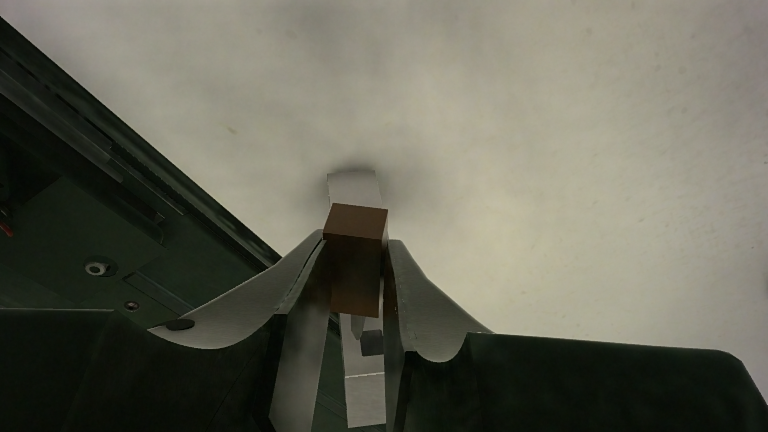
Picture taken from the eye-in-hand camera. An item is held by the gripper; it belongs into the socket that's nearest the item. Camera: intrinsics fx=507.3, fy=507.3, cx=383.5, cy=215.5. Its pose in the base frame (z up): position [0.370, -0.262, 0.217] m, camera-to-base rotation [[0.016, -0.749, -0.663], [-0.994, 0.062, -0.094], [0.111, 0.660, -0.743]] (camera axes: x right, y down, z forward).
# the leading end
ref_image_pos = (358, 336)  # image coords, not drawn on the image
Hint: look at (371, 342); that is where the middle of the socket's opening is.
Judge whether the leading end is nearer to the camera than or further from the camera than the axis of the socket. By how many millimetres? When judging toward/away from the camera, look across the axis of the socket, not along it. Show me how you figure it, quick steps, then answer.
Leading end at (358, 336), socket at (371, 342)
Gap along the axis ≈ 11.4 mm
Pushed straight in, it lands at (358, 354)
Its miss has a component of 11.7 px nearer to the camera
Scale that way ≈ 2.33 px/mm
Offset = 11.7 / 2.33 = 5.0 mm
Answer: 5.0 mm nearer
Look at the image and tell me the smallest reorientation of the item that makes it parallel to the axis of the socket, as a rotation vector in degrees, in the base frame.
[0, 0, 1]
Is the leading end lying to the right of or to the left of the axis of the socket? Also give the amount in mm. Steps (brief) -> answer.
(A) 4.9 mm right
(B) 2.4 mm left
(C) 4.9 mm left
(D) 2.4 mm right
Leading end at (358, 336), socket at (371, 342)
Gap along the axis ≈ 11.4 mm
Pushed straight in, it lands at (358, 354)
Its miss has a component of 13.2 px to the left
Scale that way ≈ 2.72 px/mm
Offset = 13.2 / 2.72 = 4.9 mm
Answer: C
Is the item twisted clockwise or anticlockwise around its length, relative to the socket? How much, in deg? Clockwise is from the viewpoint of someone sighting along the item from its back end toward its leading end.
16 deg clockwise
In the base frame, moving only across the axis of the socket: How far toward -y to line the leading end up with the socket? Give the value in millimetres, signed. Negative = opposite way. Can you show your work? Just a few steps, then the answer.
Move to the right ≈ 4.8 mm, along [0.00, -1.00, 0.07]
Move further from the camera ≈ 5.0 mm, along [0.00, -0.07, -1.00]
y: 4.8 × -1.0 + 5.0 × -0.07 = -5.1 mm
Answer: +5.1
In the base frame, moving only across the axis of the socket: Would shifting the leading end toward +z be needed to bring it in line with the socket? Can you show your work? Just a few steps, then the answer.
Move to the right ≈ 4.8 mm, along [0.00, -1.00, 0.07]
Move further from the camera ≈ 5.0 mm, along [0.00, -0.07, -1.00]
z: 4.8 × 0.07 + 5.0 × -1.0 = -4.7 mm
Answer: no
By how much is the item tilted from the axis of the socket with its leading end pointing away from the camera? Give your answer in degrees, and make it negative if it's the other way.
0
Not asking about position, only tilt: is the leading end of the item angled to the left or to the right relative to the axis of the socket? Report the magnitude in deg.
1 deg left
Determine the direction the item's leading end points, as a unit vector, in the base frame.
[-1.00, 0.02, 0.00]
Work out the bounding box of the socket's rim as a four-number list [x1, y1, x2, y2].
[358, 329, 385, 356]
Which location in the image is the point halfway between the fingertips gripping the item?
(356, 232)
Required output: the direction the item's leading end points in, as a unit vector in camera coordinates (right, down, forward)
[-0.03, 0.75, 0.66]
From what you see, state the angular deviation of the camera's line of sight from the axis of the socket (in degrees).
34
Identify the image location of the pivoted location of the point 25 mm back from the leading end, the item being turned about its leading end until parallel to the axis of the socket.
(357, 289)
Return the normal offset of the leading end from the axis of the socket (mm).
7.0
